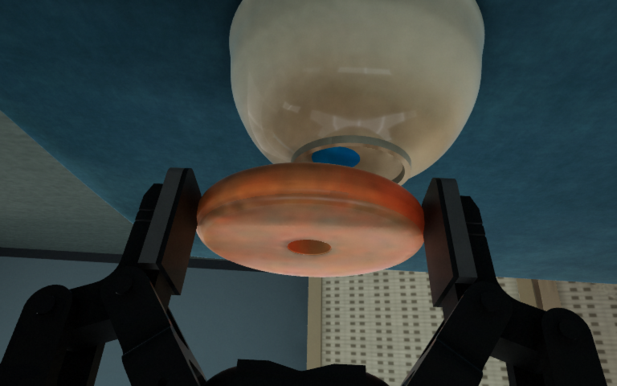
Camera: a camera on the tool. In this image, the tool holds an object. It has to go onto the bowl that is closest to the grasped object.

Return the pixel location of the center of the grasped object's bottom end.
(310, 215)
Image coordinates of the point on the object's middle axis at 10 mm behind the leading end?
(309, 238)
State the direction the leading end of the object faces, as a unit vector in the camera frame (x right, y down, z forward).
[0.04, -0.89, 0.46]
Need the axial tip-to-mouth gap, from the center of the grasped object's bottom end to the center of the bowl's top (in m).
0.0201 m
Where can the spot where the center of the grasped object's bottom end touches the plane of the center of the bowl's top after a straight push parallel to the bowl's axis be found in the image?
(313, 171)
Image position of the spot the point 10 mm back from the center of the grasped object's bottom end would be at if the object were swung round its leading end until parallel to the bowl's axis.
(309, 239)
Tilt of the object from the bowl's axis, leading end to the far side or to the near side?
far side
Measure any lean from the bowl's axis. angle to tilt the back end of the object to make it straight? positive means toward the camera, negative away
-4°
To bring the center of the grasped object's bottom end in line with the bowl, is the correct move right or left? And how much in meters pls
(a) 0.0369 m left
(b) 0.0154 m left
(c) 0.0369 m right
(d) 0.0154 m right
d
